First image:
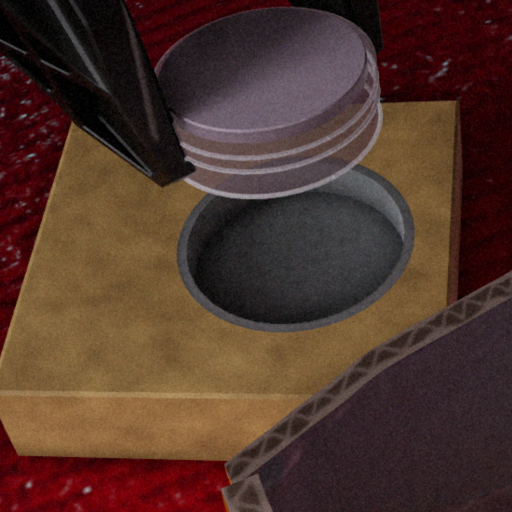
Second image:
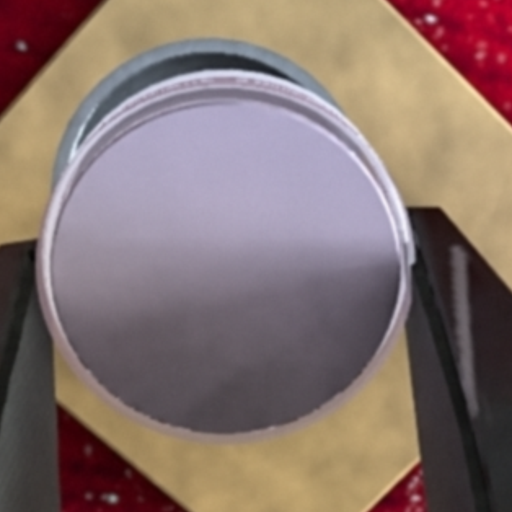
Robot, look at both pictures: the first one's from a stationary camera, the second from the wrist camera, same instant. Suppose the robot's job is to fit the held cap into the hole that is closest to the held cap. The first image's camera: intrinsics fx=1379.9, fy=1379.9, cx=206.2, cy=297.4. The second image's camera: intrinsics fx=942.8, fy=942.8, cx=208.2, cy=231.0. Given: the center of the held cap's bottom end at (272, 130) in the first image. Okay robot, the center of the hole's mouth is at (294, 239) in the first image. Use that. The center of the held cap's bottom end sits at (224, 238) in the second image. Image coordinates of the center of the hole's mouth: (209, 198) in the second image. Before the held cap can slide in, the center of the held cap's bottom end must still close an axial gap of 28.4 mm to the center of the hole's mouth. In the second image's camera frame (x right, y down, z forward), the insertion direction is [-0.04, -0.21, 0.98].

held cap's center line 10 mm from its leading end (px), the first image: (263, 83)
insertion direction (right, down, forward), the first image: [0.17, 0.65, 0.74]
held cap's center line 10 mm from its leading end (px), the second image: (224, 266)
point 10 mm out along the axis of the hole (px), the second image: (212, 212)
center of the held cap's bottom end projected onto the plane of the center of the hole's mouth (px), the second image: (213, 195)
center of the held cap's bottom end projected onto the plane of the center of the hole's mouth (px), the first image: (293, 242)
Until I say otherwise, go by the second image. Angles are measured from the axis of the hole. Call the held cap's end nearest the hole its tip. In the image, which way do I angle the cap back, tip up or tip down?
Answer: Tip down
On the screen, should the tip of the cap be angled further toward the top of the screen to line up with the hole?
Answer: No
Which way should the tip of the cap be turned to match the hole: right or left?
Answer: Left
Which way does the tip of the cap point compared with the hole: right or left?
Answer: Right
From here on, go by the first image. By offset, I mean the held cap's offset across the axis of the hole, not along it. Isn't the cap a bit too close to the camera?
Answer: Yes
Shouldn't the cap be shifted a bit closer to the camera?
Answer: No
